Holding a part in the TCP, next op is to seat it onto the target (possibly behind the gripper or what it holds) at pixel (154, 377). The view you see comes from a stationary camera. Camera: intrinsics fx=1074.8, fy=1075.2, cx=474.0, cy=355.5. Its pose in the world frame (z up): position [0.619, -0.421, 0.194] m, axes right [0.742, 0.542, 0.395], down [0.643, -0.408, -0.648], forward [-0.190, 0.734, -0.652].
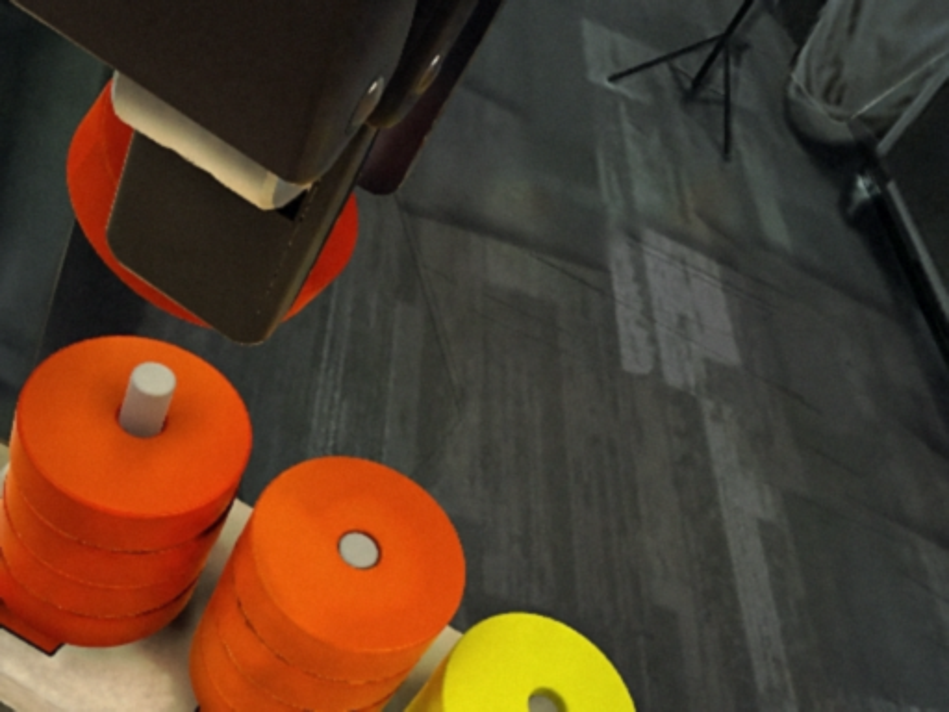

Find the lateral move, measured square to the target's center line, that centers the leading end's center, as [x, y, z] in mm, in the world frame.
[0.5, 0.4, 0.0]

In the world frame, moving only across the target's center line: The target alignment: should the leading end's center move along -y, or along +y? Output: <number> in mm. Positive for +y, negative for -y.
0

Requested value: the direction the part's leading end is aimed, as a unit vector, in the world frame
[-0.30, -0.06, -0.95]

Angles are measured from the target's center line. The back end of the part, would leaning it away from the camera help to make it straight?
Yes

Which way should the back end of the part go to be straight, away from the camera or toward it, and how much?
Away from the camera, 8 degrees.
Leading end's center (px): (202, 210)
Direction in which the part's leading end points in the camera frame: [-0.63, 0.45, 0.64]
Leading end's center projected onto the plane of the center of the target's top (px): (150, 376)
